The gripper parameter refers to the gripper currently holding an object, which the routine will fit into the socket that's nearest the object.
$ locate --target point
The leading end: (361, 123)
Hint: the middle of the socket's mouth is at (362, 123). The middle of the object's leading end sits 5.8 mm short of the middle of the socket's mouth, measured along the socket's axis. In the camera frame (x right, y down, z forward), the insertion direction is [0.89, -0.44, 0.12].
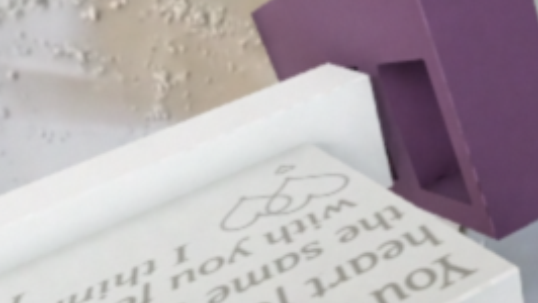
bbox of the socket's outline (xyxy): [327, 66, 399, 181]
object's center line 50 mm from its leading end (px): (249, 171)
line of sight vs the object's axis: 68 deg
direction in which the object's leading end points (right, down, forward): [0.89, -0.42, 0.21]
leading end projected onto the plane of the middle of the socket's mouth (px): (373, 117)
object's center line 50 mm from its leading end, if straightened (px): (250, 176)
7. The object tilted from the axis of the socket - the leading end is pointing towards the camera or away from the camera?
away
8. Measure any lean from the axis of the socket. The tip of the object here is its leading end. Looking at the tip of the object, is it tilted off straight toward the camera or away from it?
Away
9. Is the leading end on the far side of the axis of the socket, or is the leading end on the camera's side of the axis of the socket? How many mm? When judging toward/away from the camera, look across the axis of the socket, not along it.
Hard to tell from this view: probably between 20 mm to the camera's side and 7 mm to the camera's side. I'd look again from closer, or from another side.
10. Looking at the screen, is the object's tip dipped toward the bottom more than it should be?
Yes
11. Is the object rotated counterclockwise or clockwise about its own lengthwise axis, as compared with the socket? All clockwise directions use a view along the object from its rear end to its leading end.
clockwise
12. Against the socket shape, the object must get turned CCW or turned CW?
CCW
